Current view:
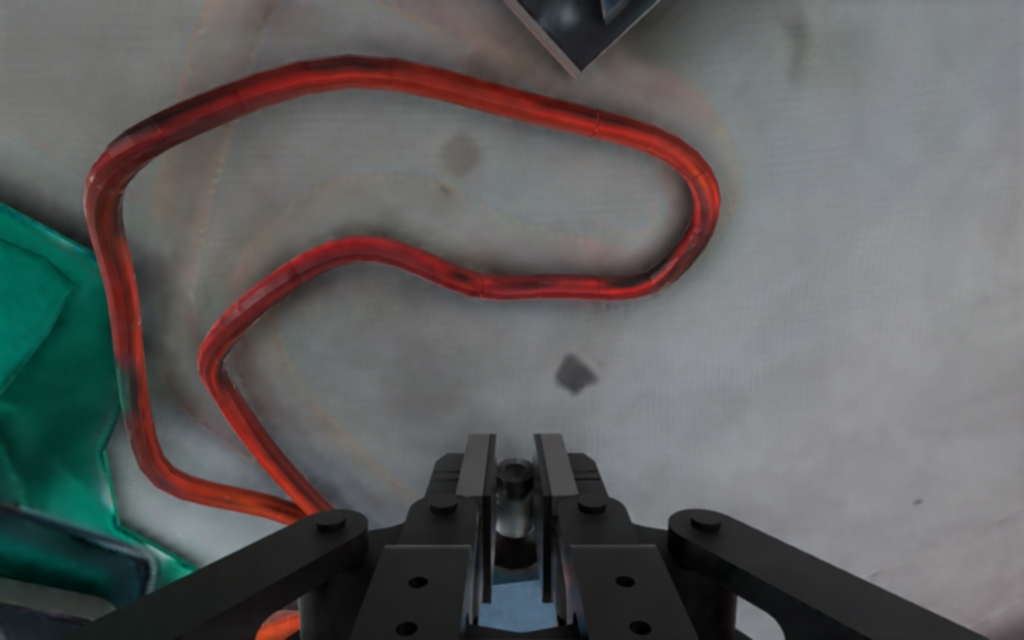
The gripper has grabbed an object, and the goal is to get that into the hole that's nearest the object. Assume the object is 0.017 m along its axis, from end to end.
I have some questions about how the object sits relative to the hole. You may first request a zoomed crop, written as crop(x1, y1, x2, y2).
crop(420, 440, 600, 620)
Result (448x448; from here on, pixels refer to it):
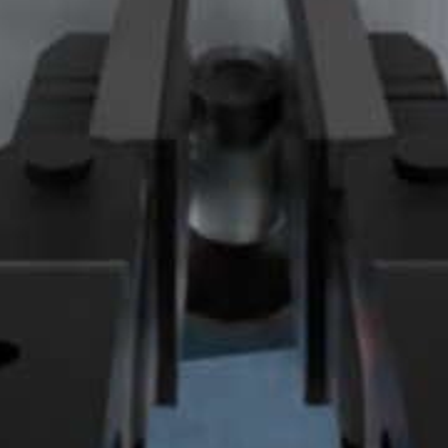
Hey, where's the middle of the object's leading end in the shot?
(235, 219)
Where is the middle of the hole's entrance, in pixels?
(233, 270)
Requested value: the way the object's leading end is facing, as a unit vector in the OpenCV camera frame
[0.00, 0.94, 0.35]
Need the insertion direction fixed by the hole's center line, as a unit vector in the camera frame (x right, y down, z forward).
[0.00, 0.94, 0.34]
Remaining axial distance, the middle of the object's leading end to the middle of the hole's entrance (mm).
2 mm
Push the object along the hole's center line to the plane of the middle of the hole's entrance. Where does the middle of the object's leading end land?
(235, 233)
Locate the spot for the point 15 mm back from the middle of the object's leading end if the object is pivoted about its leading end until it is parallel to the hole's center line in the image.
(236, 92)
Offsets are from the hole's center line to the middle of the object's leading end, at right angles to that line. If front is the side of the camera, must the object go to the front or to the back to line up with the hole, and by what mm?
To the front, 5 mm.
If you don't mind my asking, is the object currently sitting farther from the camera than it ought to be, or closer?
farther
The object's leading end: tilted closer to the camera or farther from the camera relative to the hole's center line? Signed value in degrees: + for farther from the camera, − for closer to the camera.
1
